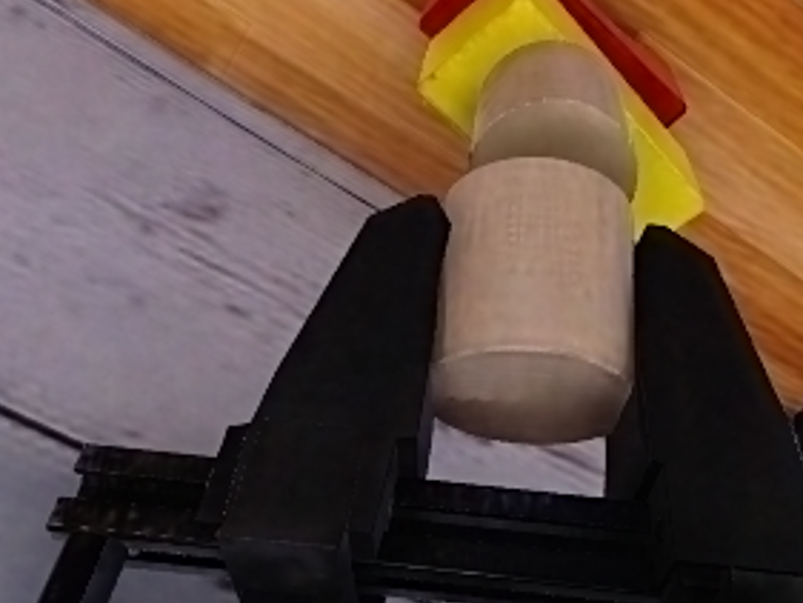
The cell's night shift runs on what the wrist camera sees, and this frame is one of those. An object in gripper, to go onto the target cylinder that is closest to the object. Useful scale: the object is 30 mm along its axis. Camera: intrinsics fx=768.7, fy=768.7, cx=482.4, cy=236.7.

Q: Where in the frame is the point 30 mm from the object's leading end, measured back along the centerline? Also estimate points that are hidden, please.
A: [526, 403]
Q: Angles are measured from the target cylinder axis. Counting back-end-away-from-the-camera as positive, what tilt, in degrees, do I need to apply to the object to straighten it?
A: -21 degrees
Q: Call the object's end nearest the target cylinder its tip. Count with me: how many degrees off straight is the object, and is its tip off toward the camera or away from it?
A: 21 degrees, toward the camera.
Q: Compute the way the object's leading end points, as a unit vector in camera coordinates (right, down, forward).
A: [0.08, -0.80, 0.59]
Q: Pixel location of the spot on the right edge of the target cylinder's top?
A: [640, 176]
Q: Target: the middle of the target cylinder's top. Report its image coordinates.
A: [552, 179]
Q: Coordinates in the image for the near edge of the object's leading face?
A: [531, 153]
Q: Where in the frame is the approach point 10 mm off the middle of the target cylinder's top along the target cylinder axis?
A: [554, 209]
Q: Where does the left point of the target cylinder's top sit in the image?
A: [466, 182]
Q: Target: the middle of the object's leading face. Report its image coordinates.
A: [536, 219]
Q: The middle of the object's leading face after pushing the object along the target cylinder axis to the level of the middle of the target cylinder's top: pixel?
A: [536, 178]
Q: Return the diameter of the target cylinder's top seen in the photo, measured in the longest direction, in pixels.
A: 172 px
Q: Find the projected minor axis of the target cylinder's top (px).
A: 151 px
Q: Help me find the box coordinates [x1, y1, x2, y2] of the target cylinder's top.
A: [468, 98, 638, 251]
